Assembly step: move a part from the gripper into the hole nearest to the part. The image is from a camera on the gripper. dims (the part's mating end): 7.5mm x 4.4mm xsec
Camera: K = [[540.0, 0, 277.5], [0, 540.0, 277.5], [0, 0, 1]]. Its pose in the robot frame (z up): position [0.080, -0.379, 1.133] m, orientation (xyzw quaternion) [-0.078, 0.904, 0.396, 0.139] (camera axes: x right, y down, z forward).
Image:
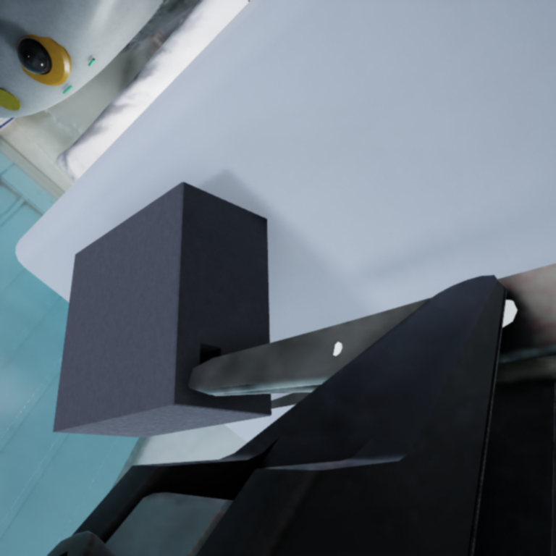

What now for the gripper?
Tilt the part's tail end 3° toward the top of the picture and 8° to the far side, pivoting on its leading end. Twist it 13° counterclockwise, as seen from its tail end. Move the part 2 mm toward the top of the picture and 6 mm to the far side. Then push it straight in.
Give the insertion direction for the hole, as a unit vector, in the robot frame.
[0.72, 0.69, 0.00]
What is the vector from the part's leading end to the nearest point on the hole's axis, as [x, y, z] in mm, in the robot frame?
[-1.7, 1.7, -5.6]
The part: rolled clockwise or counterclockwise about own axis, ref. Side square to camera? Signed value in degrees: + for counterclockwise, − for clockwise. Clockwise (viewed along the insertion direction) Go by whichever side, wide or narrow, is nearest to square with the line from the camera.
-27
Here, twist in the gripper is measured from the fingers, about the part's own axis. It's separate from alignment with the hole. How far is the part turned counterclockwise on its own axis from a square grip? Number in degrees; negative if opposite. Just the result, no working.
27
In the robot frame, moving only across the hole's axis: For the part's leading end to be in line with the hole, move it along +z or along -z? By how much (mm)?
-z, 6 mm
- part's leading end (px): (195,380)
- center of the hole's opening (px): (210,365)
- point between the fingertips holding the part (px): (502,316)
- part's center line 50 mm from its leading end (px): (405,348)
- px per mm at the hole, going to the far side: 3.9
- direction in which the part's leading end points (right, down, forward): [-0.62, 0.22, 0.75]
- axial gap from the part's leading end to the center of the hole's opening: 2 mm
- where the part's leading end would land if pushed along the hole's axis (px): (190,381)
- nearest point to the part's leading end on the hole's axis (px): (215,364)
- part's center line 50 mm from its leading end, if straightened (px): (428,317)
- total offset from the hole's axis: 6 mm
